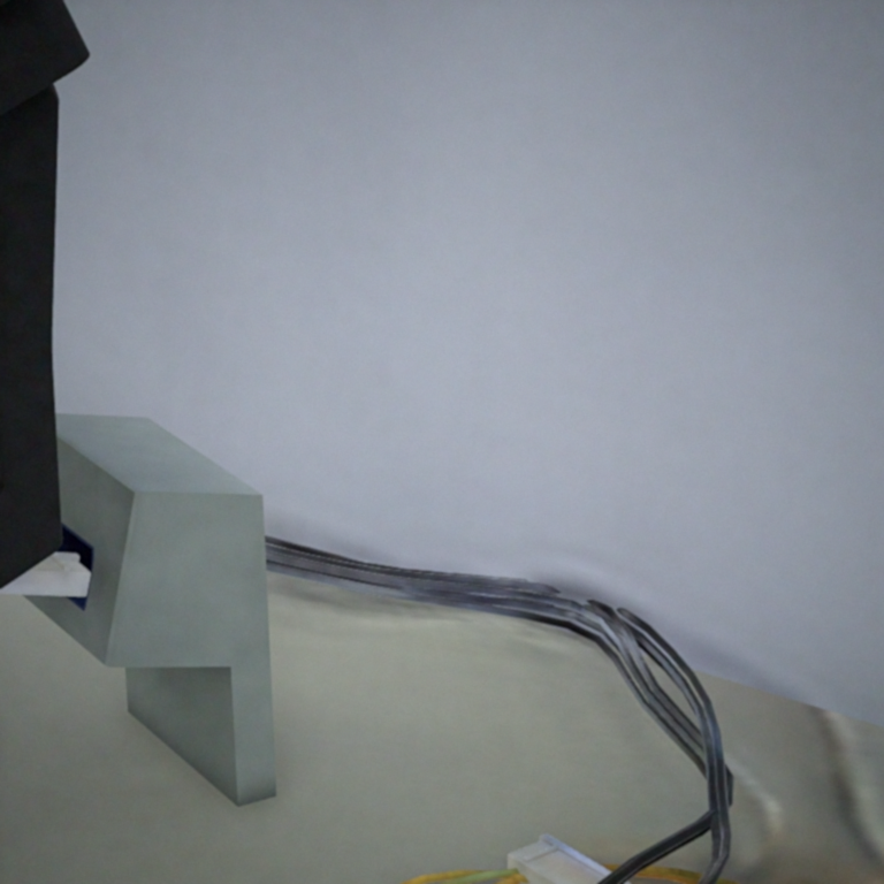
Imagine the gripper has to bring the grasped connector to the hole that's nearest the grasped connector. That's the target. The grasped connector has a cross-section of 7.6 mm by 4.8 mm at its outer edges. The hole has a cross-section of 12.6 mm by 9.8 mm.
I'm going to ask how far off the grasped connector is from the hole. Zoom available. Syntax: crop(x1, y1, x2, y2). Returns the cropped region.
crop(0, 480, 210, 690)
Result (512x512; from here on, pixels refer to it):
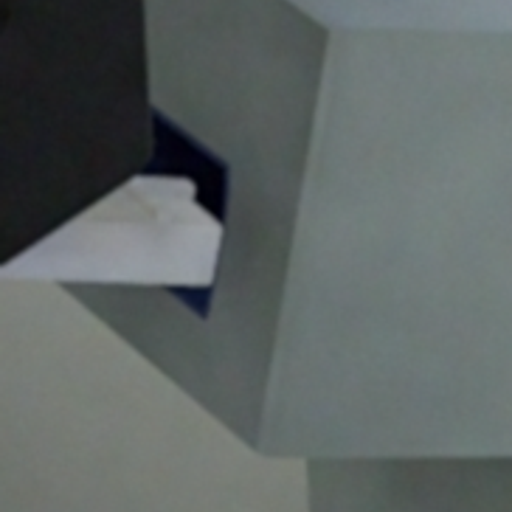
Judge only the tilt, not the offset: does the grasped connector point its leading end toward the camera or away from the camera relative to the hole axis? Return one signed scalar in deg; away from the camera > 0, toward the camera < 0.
-1
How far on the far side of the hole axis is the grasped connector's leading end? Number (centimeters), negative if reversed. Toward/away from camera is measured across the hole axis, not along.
-0.92
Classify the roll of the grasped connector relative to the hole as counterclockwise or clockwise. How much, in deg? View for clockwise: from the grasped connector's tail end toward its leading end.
0 degrees
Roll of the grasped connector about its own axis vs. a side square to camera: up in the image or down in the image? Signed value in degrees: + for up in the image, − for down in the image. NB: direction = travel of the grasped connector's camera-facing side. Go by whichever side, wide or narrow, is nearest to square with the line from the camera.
-19
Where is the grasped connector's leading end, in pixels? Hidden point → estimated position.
(203, 232)
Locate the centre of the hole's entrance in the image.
(177, 211)
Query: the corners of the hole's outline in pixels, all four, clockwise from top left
(151, 111), (229, 172), (205, 313), (127, 249)
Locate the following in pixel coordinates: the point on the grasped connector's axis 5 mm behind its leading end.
(133, 229)
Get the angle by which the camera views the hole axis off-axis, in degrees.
64
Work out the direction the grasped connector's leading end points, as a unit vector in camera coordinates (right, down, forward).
[0.85, 0.06, 0.53]
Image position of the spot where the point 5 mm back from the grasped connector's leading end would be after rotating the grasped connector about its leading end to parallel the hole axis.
(133, 231)
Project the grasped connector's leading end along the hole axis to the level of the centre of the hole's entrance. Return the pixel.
(239, 233)
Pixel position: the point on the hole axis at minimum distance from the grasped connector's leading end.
(142, 210)
